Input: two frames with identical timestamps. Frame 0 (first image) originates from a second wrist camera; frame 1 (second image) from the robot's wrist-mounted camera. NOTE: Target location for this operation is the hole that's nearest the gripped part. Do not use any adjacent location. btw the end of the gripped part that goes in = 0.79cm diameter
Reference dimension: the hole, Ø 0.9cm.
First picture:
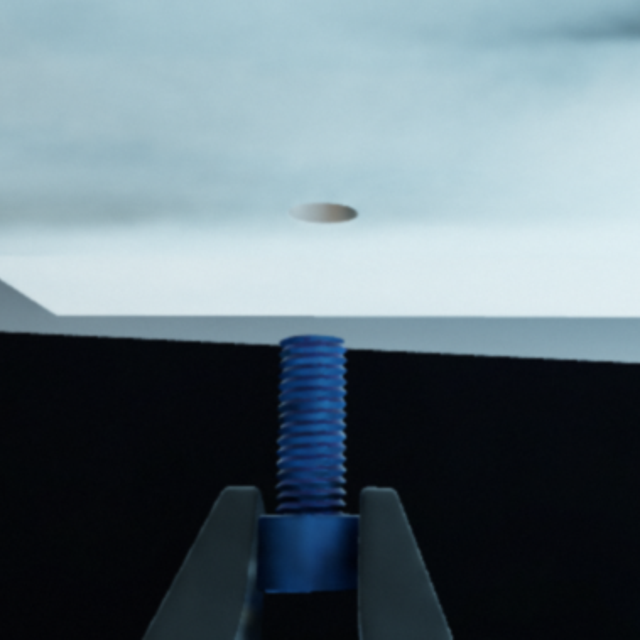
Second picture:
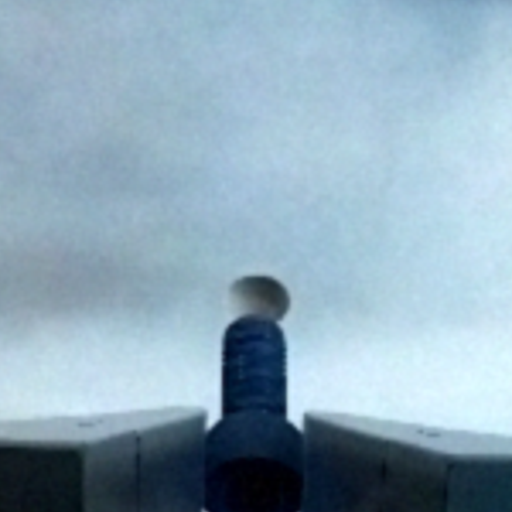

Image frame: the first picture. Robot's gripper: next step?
Shift the gripped part 0.9 mm to the right and 8.7 mm further from the camera. Then slide it straight in.
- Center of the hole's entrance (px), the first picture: (322,214)
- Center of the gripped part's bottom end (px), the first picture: (313,341)
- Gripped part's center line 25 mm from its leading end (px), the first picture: (309,562)
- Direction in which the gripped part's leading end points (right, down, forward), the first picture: [-0.01, -0.97, 0.25]
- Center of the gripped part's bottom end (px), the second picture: (254,339)
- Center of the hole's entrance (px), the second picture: (256,302)
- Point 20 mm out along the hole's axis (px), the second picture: (255,399)
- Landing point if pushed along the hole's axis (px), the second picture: (255,251)
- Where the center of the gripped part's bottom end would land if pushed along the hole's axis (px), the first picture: (315,193)
